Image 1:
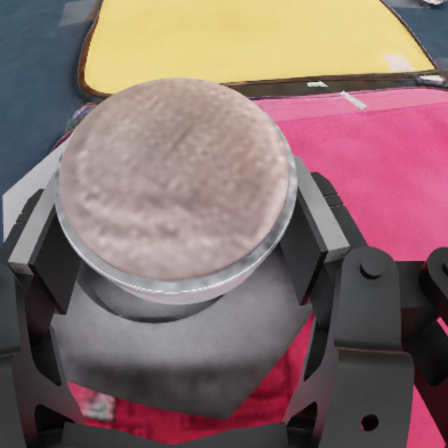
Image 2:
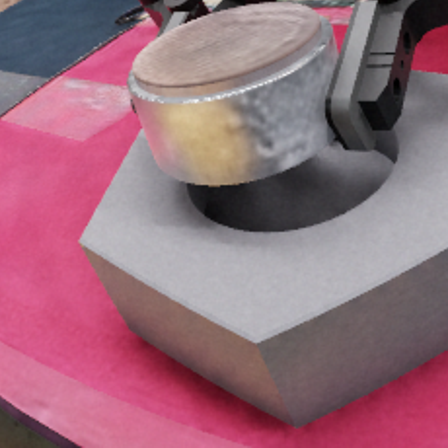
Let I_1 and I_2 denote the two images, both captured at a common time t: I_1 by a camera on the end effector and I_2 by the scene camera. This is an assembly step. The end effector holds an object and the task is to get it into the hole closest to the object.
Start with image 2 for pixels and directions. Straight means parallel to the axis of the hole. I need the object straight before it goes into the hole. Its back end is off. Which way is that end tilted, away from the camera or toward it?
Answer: Away from the camera.
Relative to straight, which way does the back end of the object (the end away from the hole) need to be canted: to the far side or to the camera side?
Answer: Camera side
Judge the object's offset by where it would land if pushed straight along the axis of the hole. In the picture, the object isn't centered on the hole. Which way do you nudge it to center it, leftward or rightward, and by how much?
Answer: Rightward, 8.6 mm
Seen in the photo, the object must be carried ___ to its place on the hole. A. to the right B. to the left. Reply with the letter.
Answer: A
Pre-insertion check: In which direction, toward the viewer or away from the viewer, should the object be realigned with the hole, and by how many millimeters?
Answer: Toward the viewer, 3.7 mm
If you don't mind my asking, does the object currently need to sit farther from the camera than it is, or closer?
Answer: closer
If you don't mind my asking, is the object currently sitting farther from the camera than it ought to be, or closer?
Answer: farther
